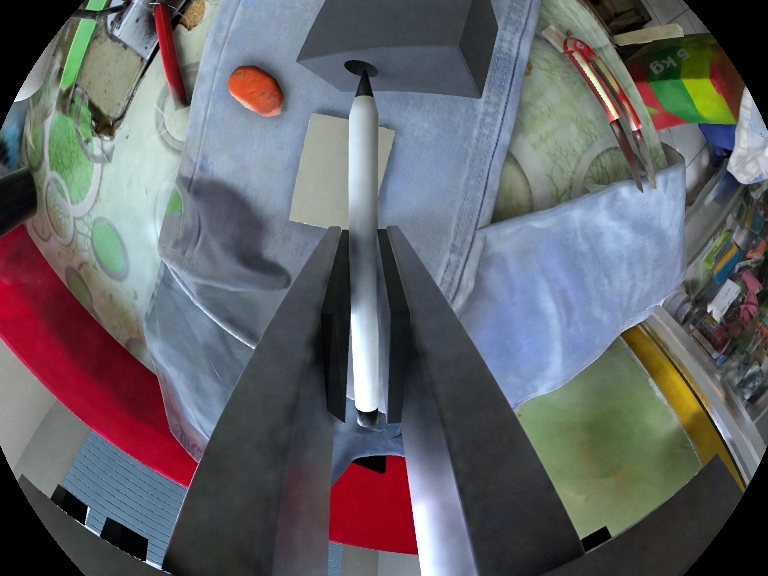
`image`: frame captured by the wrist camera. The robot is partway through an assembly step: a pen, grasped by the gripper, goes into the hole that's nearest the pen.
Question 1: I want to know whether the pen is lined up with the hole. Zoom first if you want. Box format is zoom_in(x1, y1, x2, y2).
zoom_in(300, 20, 430, 150)
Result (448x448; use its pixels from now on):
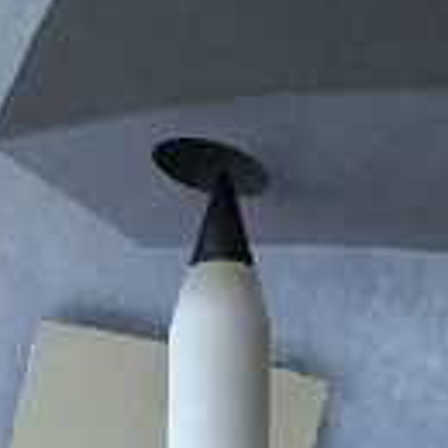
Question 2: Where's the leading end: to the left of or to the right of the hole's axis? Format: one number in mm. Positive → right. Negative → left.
1.1
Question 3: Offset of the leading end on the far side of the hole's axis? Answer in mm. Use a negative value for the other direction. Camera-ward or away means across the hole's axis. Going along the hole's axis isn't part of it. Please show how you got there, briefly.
Leading end at (223, 168), hole at (211, 168)
Gap along the axis ≈ 1.6 mm
Pushed straight in, it lands at (228, 155)
Its miss has a component of 17.6 px to the near side
Scale that way ≈ 4.25 px/mm
Offset = 17.6 / 4.25 = 4.1 mm
Answer: -4.1
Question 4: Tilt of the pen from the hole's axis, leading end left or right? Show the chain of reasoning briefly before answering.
Leading end at (223, 168)
20 mm back along its center line: (220, 348)
If it were straight, that would be at (162, 340)
The difference has a component of 57.8 px right
At about 10.56 px/mm, that's 57.8 / 10.56 = 5.5 mm
Its tail end leans asin(5.5 / 20) = 16° that way, so its leading end points left
Answer: left
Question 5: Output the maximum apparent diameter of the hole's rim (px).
123 px
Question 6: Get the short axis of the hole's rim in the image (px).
52 px
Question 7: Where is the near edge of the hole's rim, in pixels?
(221, 142)
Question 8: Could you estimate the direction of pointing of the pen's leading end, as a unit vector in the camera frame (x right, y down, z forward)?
[0.00, -0.96, -0.28]
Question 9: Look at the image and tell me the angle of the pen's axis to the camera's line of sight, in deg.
62 deg
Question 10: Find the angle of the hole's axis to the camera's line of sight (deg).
63 deg
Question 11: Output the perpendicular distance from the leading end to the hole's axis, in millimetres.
4.3 mm
